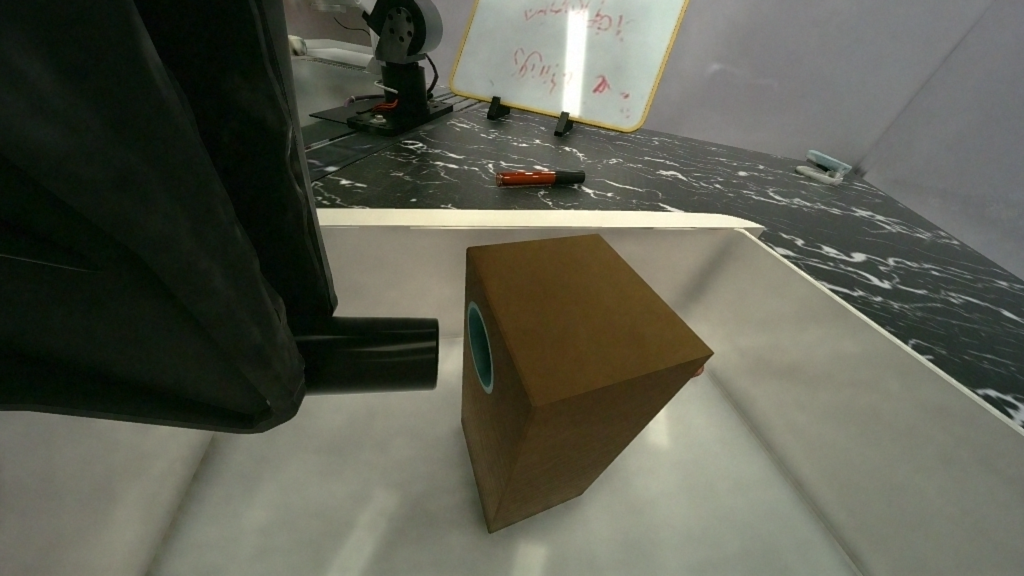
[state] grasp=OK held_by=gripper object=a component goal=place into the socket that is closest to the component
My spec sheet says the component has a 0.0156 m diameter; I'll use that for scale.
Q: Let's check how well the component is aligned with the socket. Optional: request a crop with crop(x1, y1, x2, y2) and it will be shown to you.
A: crop(270, 120, 570, 420)
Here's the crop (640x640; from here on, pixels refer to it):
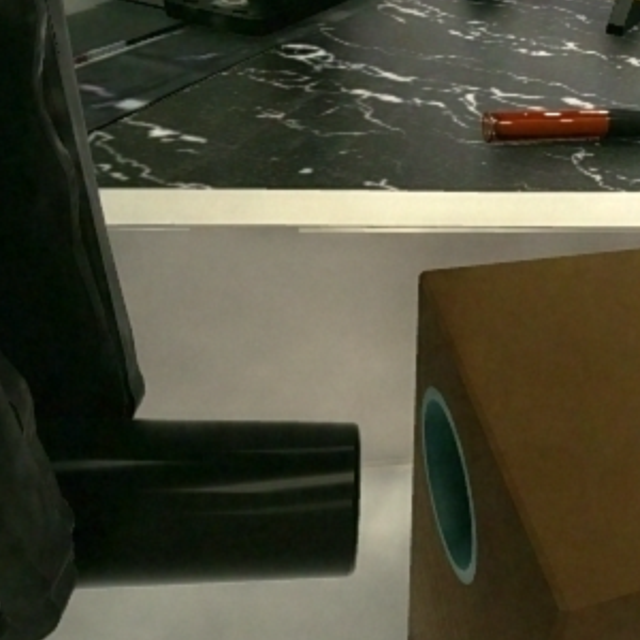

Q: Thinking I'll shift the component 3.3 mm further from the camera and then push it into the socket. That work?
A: No. Tilt the component's tail end 11° toward the bottom of the picture, pivoting on its leading end. Then make that move, and slide it straight in.
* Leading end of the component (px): x=357, y=497
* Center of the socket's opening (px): x=446, y=483
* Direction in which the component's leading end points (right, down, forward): [0.96, 0.04, 0.27]
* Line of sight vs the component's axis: 88°

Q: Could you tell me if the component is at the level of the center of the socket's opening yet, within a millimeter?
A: No
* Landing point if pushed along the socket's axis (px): x=451, y=477
